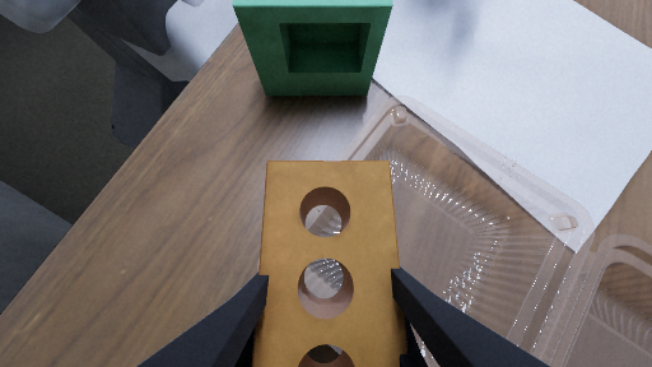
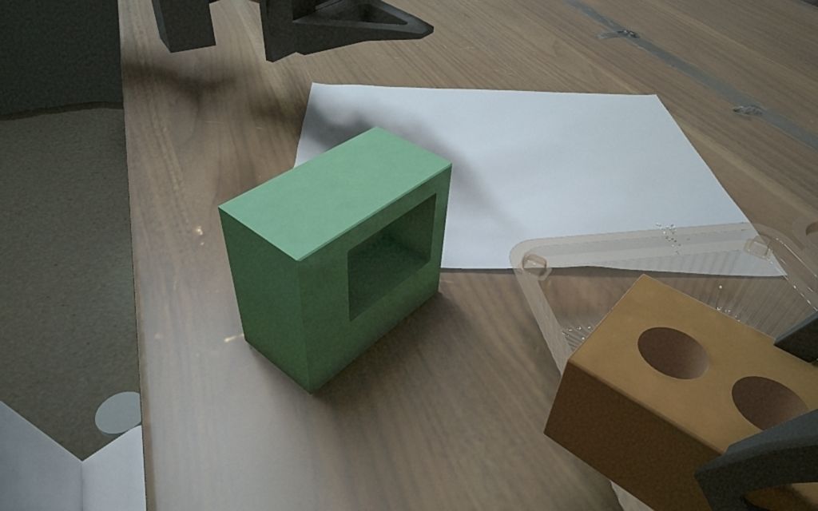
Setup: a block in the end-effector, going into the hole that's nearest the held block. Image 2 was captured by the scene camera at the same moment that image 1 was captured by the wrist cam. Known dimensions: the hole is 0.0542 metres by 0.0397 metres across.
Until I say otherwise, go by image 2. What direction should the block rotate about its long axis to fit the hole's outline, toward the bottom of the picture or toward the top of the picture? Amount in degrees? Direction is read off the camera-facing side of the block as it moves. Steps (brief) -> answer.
Across its leading end, its midline runs from [553, 398] to [627, 311]
Matched to the hole, that would run from [552, 399] to [627, 310]
So it's rolled about 1° toward the top of the picture
Answer: down, 1°
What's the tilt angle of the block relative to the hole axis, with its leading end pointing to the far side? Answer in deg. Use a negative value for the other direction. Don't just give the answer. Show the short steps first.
If it were straight, the block would be seen about 81° from end-on
It's seen about 80° from end-on
Its back end leans 81 - 80 = 1° to the near side, so its leading end points to the far side
Answer: +1
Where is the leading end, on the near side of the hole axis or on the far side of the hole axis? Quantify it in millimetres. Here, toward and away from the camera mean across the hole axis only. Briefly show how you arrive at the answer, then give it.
Image 2: leading end at [593, 351], hole at [393, 256]
Image 1: leading end at [327, 174], hole at [324, 51]
Let g be the gap along the axis, d the offset away from image 2's camera, and s the offset downward in image 2
s ≈ -8.1 mm
In image 2 it looks 74.8 mm out along the axis: 0.87 g + 0.49 d + 0.01 s = 74.8
In image 1 it looks -0.2 mm across the axis (right is positive): 0.65 d - 0.76 s = -0.2
Solving: g = 91.6 mm, d = -9.8 mm
Answer: near side, 9.8 mm
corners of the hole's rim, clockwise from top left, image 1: [278, 23], [371, 22], [360, 72], [288, 73]
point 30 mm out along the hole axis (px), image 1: [325, 89]
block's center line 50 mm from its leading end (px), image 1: [328, 280]
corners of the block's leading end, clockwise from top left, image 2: [643, 272], [613, 346], [541, 434], [566, 358]
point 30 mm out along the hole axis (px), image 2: [448, 290]
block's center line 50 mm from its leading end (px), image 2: [743, 439]
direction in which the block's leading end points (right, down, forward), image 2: [-0.75, -0.45, 0.48]
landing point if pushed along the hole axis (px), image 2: [393, 234]
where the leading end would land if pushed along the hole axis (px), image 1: [324, 34]
